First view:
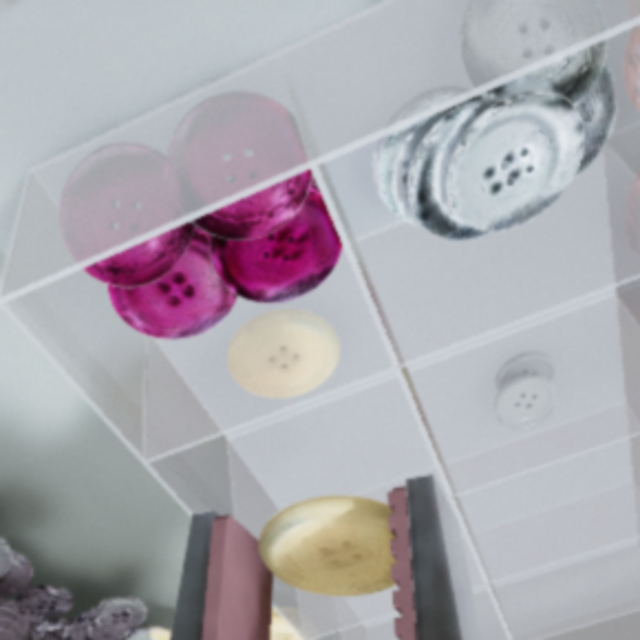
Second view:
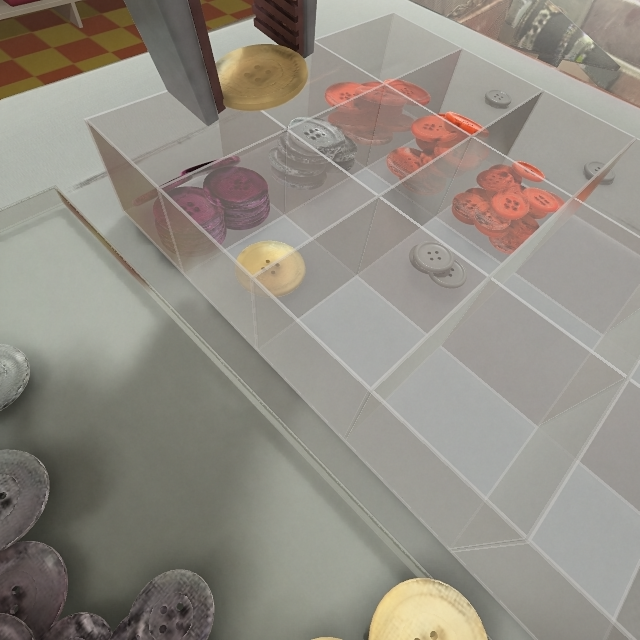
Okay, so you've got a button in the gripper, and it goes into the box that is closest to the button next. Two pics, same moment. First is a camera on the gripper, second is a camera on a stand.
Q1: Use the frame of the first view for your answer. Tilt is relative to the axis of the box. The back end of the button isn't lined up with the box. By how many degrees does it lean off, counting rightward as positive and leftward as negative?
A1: -10°
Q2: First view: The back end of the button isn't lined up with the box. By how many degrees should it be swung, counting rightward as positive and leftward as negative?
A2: +10°
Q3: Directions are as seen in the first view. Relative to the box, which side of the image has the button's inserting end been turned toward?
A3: Right
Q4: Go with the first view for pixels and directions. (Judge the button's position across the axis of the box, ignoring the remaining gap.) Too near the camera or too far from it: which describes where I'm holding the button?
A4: Too near the camera.
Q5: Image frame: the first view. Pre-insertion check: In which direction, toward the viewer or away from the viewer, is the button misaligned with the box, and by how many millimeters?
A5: Toward the viewer, 16.0 mm
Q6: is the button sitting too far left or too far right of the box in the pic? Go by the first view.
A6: too far right
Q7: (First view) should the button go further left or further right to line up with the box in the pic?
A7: further left
